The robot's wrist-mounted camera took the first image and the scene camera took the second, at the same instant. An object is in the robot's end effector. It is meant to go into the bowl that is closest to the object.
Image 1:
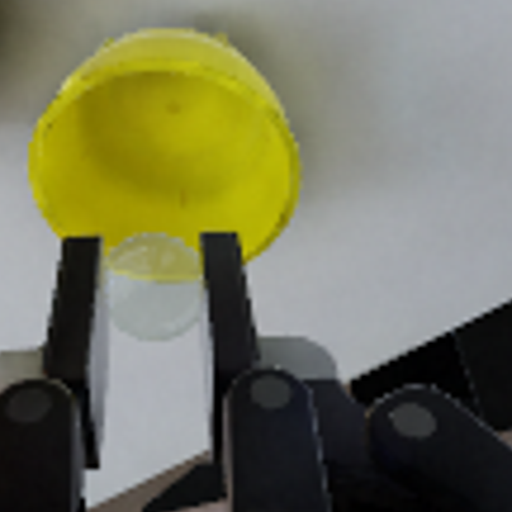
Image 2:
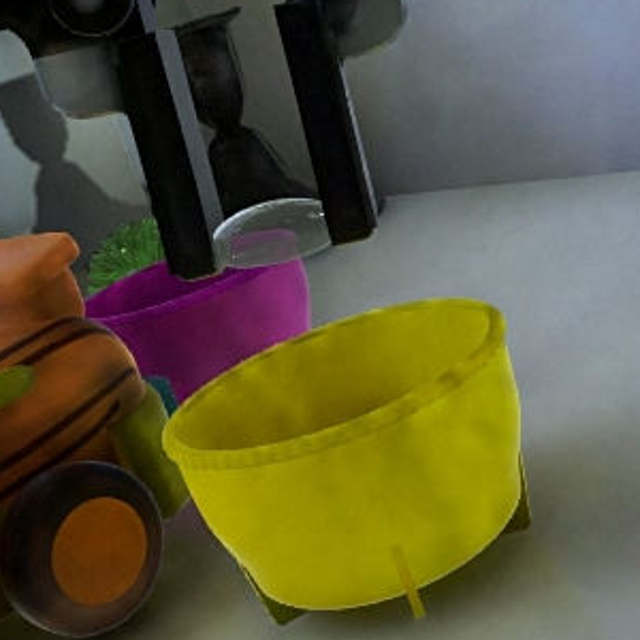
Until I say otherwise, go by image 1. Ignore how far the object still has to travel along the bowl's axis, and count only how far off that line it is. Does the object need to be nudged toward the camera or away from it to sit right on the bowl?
Toward it

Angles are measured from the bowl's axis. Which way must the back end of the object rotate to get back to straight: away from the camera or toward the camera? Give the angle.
Away from the camera, 25.2°

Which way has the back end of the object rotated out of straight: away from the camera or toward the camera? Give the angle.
Toward the camera, 25.2°

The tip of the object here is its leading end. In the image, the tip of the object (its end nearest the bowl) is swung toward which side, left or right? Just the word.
left

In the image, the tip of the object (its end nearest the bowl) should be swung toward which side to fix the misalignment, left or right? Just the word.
right

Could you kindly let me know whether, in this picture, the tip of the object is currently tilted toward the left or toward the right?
The tip is tilted toward the left.
